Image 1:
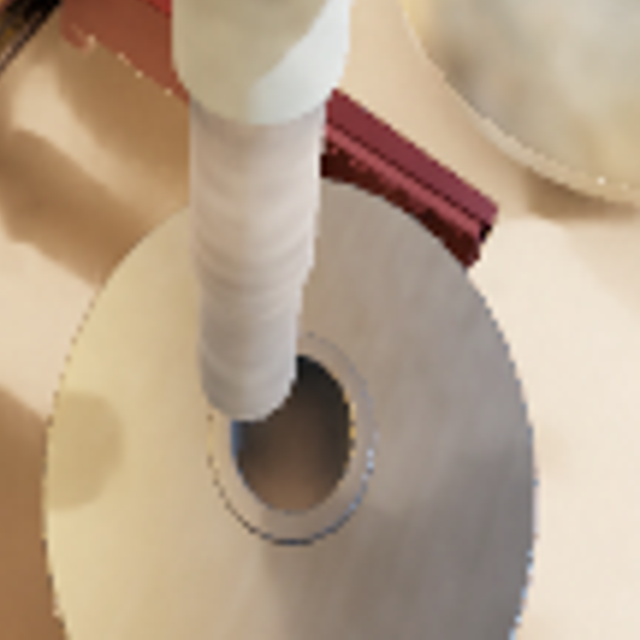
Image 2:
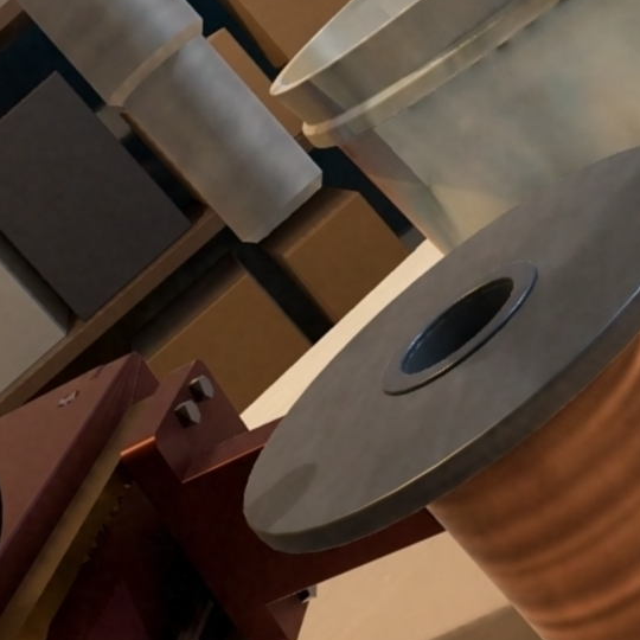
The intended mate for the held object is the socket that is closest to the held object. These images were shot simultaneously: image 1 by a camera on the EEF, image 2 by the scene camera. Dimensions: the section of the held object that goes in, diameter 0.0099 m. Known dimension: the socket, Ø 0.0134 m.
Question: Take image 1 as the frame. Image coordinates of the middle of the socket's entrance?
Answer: [292, 428]
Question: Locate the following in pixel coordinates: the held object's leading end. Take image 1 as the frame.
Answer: [246, 369]
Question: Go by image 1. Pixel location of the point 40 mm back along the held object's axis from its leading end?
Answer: [258, 86]
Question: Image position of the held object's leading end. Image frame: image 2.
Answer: [289, 214]
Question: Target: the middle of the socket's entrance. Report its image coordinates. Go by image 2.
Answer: [455, 325]
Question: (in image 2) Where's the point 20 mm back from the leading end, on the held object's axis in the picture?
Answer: [148, 54]
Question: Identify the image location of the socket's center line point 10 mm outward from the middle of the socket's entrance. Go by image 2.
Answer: [389, 248]
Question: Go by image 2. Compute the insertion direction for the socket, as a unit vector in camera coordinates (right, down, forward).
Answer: [0.66, 0.74, 0.12]
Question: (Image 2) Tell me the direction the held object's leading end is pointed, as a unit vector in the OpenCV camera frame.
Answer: [0.66, 0.75, -0.01]
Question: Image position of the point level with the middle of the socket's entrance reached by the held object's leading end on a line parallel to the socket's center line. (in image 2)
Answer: [420, 365]
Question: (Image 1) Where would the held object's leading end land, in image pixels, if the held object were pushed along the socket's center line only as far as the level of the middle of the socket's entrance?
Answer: [244, 450]
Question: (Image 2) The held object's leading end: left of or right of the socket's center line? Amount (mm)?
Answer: Left, 5.0 mm
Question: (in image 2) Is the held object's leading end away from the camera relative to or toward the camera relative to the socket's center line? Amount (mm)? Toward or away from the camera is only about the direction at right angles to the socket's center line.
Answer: Toward, 2.7 mm
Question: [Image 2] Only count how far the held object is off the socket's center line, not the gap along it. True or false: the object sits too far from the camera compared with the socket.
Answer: False
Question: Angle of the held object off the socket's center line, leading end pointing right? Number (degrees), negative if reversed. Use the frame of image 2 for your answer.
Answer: 0
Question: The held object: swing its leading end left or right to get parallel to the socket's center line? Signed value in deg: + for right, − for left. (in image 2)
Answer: 0
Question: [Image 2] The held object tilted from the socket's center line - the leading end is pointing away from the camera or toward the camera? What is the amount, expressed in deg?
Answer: Toward, 7 degrees
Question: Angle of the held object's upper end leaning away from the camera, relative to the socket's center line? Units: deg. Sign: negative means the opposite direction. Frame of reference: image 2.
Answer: +7
